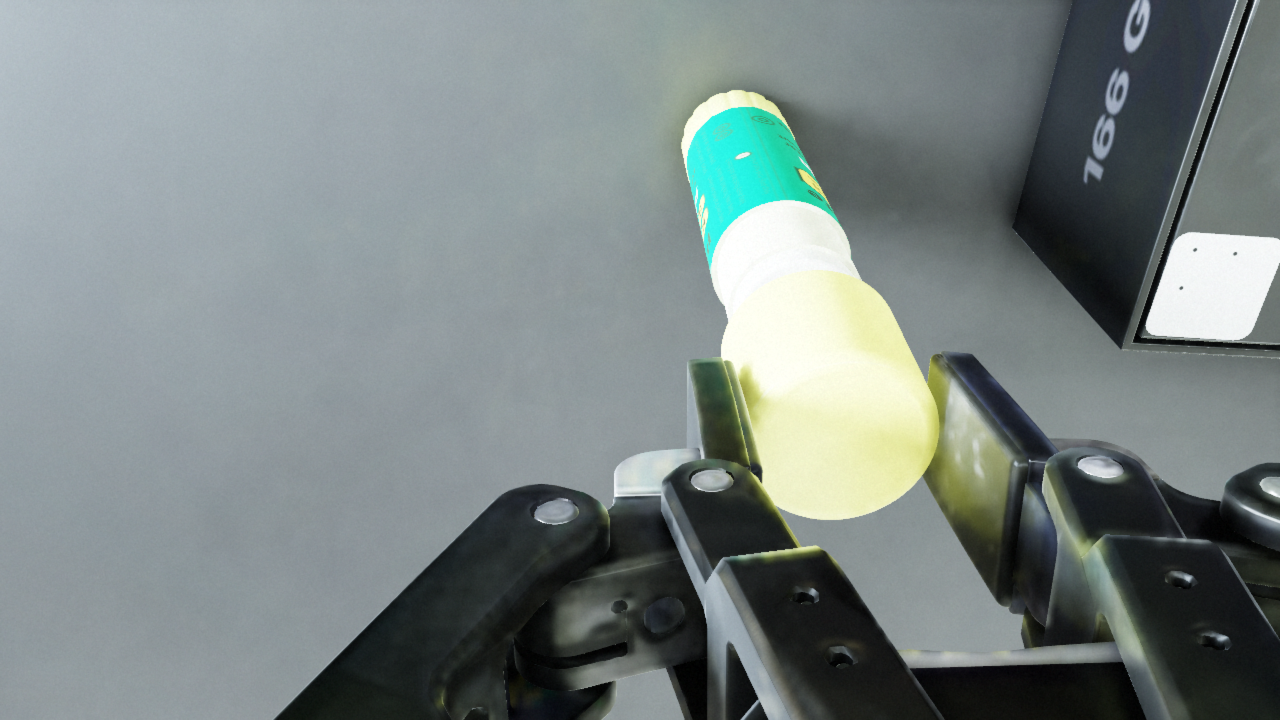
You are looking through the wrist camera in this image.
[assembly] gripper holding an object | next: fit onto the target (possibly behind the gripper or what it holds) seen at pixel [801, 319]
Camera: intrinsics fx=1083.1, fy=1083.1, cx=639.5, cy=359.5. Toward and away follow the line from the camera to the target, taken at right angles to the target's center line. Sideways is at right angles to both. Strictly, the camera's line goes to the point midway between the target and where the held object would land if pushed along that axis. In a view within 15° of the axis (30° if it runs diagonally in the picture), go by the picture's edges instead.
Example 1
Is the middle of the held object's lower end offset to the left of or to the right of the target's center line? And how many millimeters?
left, 0.5 mm
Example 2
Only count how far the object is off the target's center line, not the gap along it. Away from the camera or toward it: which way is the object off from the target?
toward
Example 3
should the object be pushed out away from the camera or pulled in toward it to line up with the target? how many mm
pushed out away from the camera, 4.5 mm
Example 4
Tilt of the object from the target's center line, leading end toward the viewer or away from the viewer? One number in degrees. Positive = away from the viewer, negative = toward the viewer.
-1
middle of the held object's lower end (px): [809, 349]
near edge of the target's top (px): [780, 264]
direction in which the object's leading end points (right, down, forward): [-0.03, -0.50, 0.87]
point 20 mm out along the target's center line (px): [820, 371]
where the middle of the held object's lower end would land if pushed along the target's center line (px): [791, 301]
